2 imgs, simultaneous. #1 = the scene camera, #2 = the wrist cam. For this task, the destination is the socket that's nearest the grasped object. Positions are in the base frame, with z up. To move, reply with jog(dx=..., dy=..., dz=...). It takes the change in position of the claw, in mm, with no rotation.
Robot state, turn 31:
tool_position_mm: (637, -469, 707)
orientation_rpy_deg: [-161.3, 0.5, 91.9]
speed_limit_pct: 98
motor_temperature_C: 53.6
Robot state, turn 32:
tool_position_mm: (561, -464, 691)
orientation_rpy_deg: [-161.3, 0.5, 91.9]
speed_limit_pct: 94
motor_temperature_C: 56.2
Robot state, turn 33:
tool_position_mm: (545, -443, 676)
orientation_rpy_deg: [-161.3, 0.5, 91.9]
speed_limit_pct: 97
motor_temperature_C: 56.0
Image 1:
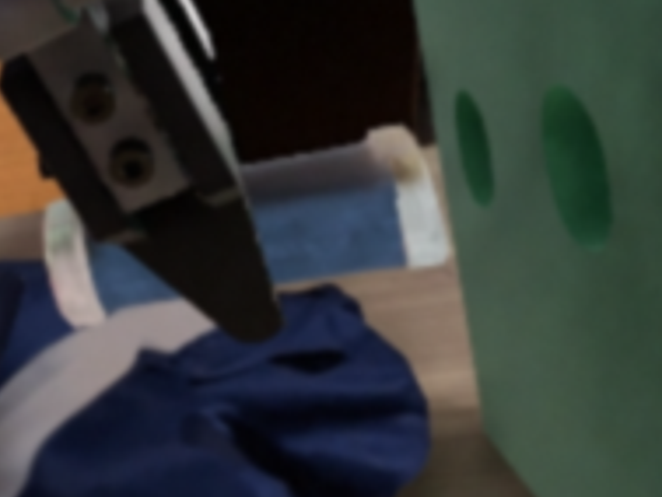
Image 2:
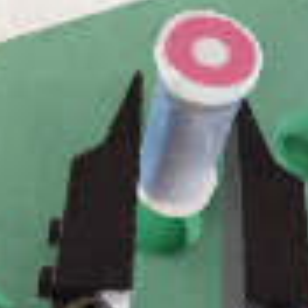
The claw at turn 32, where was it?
(561, -464, 691)
